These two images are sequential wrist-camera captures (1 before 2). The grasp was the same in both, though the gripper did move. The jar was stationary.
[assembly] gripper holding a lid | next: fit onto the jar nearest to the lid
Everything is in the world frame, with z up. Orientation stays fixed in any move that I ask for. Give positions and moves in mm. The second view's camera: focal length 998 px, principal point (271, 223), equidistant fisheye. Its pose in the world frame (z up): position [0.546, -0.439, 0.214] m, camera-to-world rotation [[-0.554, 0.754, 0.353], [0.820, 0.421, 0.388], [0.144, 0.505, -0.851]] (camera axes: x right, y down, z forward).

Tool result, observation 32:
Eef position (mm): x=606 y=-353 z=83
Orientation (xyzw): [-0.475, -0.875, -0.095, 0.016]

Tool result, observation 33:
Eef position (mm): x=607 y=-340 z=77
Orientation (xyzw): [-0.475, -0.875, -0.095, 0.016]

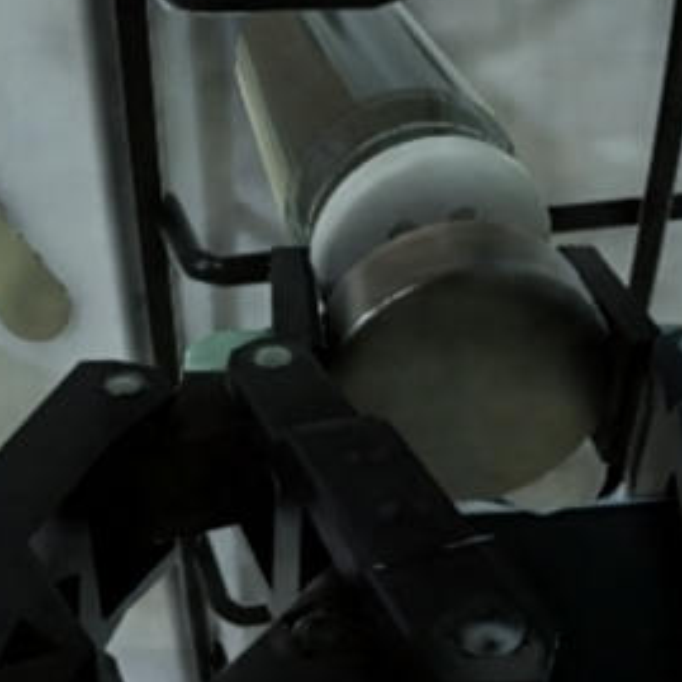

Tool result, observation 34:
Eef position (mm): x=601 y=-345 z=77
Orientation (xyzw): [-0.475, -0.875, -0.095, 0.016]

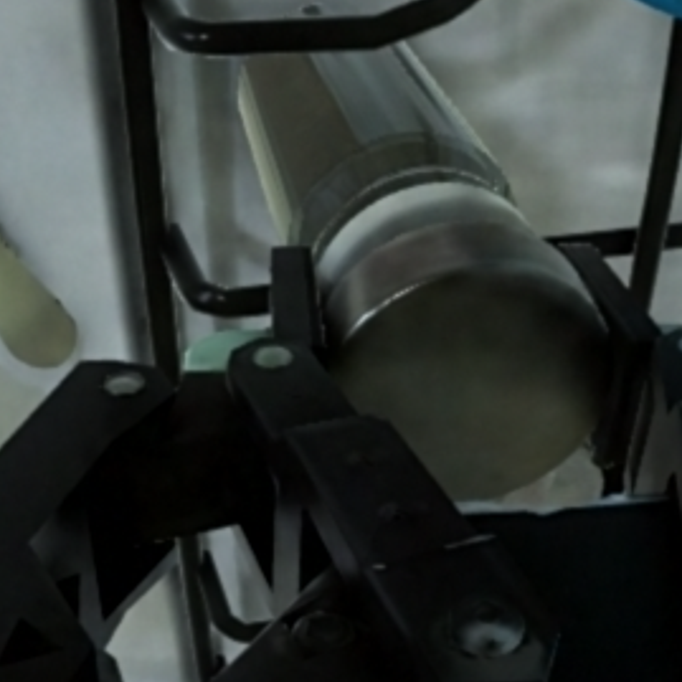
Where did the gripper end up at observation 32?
x=606 y=-353 z=83
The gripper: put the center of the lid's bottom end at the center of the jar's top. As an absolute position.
x=601 y=-345 z=67
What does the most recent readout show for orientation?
[-0.475, -0.875, -0.095, 0.016]
